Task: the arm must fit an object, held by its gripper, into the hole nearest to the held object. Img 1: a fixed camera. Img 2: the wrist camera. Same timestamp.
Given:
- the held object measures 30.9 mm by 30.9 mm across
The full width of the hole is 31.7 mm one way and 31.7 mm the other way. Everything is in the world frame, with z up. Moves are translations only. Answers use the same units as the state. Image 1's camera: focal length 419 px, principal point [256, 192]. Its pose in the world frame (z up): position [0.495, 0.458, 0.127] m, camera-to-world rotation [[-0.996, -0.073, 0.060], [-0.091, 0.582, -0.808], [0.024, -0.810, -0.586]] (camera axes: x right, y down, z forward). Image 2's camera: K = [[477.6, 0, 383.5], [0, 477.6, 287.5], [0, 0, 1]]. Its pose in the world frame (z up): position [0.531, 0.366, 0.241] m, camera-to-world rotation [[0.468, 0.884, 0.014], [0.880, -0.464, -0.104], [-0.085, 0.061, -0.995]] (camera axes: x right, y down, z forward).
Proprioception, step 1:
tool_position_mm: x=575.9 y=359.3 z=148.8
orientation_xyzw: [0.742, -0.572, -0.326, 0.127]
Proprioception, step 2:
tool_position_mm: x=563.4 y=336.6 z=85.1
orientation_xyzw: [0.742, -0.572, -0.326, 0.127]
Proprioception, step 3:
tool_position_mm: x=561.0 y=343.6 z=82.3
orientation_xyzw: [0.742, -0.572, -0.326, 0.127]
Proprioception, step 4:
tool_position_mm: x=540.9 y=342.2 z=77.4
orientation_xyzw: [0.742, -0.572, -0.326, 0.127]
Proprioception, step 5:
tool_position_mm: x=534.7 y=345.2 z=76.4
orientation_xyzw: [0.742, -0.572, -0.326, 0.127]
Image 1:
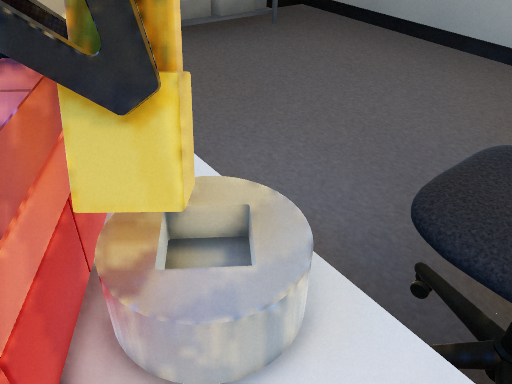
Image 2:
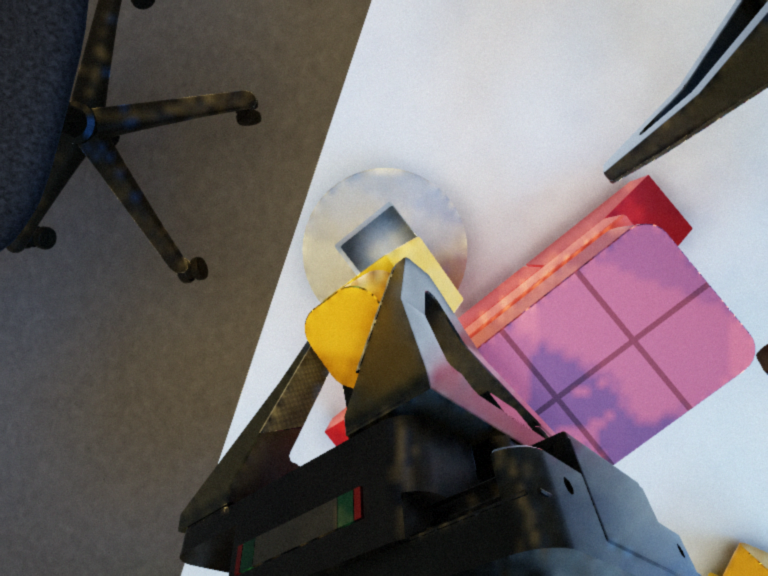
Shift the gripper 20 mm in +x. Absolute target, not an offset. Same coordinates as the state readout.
x=554.7 y=345.2 z=76.4
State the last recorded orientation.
[0.742, -0.572, -0.326, 0.127]
